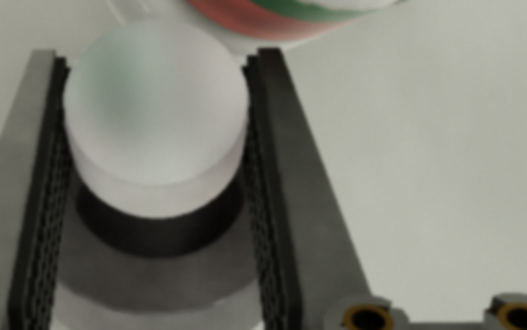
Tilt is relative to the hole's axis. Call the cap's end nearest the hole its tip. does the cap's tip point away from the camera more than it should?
yes

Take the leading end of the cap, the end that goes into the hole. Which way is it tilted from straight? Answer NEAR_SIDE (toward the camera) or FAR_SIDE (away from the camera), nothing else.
FAR_SIDE

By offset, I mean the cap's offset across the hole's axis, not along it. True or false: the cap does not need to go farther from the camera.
False

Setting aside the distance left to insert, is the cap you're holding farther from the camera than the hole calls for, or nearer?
Nearer
